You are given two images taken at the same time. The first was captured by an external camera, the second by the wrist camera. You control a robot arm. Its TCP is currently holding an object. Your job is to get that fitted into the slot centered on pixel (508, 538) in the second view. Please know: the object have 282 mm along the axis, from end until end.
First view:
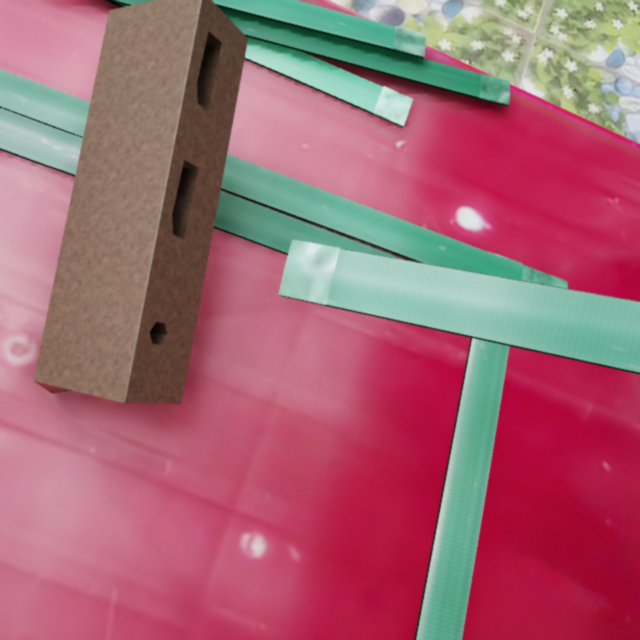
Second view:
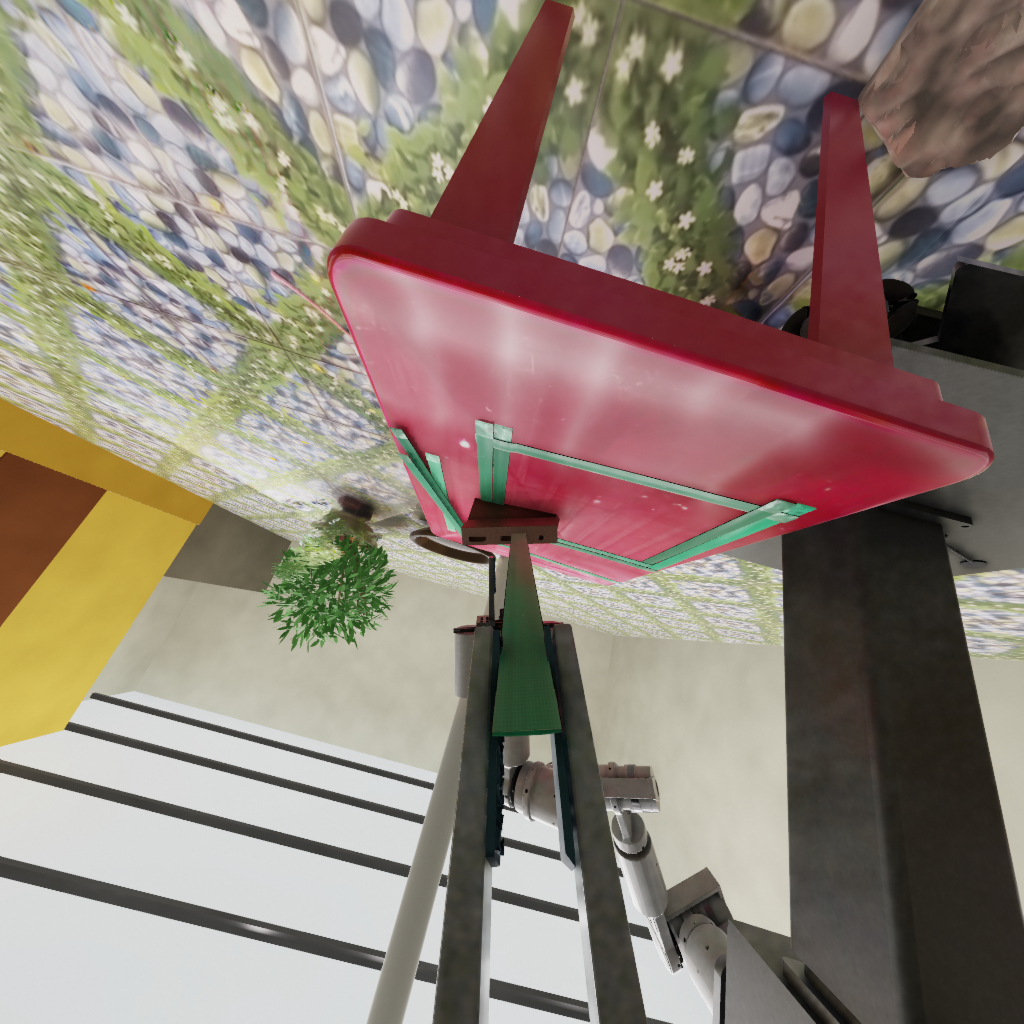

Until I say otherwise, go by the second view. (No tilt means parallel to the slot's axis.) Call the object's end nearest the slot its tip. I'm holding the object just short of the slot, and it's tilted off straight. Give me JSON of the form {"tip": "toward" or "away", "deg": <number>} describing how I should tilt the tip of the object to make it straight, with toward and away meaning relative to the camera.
{"tip": "toward", "deg": 9}

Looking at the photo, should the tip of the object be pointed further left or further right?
It should be pointed further right.

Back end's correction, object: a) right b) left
b

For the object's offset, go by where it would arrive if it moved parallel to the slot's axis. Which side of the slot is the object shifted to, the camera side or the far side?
The camera side, 17.3 mm.

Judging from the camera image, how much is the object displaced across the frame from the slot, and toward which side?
9.0 mm toward the right

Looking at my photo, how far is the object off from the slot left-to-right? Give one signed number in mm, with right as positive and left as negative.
+9.0 mm
